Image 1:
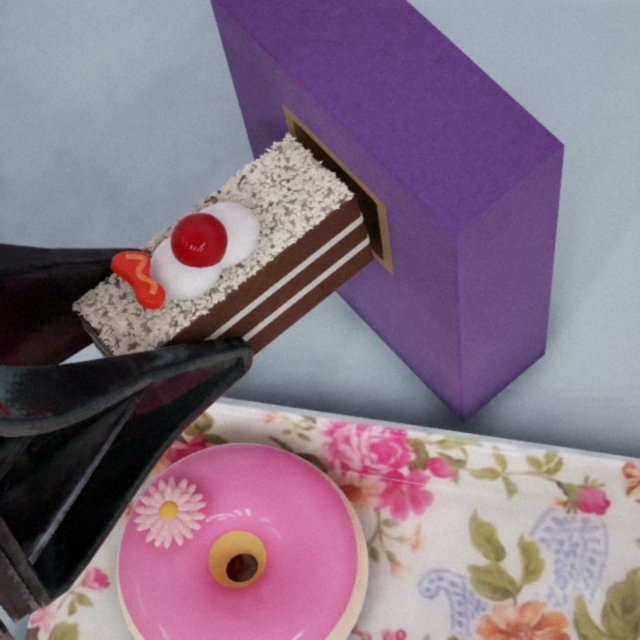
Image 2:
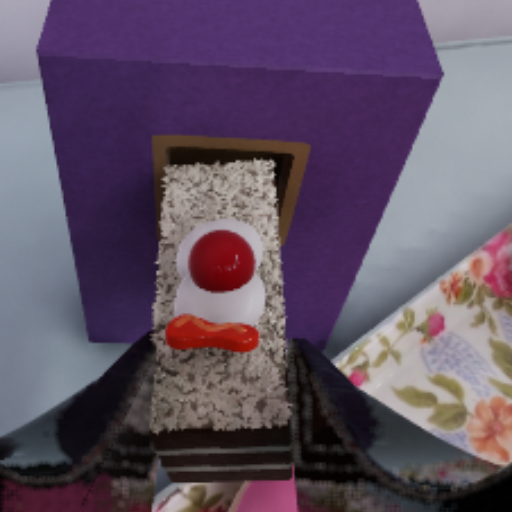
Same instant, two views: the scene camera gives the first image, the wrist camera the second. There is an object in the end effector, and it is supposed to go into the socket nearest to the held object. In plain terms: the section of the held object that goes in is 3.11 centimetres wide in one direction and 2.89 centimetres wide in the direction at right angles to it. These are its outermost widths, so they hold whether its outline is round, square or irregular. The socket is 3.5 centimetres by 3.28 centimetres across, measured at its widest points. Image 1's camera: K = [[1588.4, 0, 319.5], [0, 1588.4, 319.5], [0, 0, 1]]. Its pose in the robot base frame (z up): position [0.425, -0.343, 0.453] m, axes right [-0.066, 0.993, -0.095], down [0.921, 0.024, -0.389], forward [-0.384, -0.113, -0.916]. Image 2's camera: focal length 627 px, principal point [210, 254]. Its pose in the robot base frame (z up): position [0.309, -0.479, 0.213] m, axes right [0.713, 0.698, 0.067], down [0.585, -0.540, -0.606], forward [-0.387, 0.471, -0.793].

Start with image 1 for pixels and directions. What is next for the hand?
Roll the object 10 degrees clockwise, as seen from its rear end. Then slide it straight in.
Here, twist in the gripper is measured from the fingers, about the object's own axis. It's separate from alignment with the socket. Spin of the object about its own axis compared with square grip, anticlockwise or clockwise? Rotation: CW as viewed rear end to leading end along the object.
anticlockwise
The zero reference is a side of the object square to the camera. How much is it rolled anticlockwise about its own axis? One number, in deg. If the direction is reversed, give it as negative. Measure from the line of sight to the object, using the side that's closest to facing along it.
35
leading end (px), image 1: [334, 194]
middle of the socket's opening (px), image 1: [339, 192]
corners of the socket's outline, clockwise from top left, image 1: [292, 118], [376, 202], [384, 262], [306, 182]
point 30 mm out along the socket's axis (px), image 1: [250, 262]
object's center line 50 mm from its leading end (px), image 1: [183, 310]
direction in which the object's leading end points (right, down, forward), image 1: [0.77, -0.61, 0.20]
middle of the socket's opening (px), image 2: [225, 195]
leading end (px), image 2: [223, 199]
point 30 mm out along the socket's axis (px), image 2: [226, 285]
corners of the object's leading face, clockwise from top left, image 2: [162, 162], [274, 154], [277, 232], [179, 238]
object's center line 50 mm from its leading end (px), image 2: [223, 360]
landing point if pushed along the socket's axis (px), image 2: [223, 196]
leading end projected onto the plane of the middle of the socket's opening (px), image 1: [338, 190]
